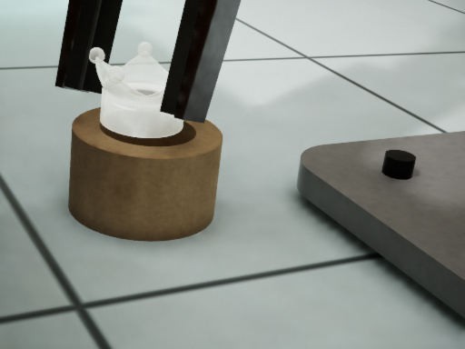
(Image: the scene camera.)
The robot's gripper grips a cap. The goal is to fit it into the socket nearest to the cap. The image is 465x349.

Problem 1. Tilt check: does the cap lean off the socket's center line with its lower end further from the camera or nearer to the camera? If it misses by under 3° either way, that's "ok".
ok

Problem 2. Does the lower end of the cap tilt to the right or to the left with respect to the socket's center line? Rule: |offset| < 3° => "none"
none

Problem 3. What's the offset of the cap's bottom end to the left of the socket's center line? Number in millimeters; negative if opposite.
+3.2

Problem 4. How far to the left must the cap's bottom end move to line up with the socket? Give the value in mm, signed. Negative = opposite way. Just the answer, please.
-3.2
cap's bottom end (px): (141, 123)
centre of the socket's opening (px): (148, 128)
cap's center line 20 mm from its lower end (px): (145, 82)
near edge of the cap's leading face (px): (140, 138)
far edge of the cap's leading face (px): (142, 109)
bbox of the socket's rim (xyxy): [99, 112, 196, 146]
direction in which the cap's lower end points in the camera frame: [-0.12, 0.91, 0.39]
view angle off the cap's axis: 70°
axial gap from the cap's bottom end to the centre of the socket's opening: 2.9 mm
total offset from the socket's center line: 3.4 mm
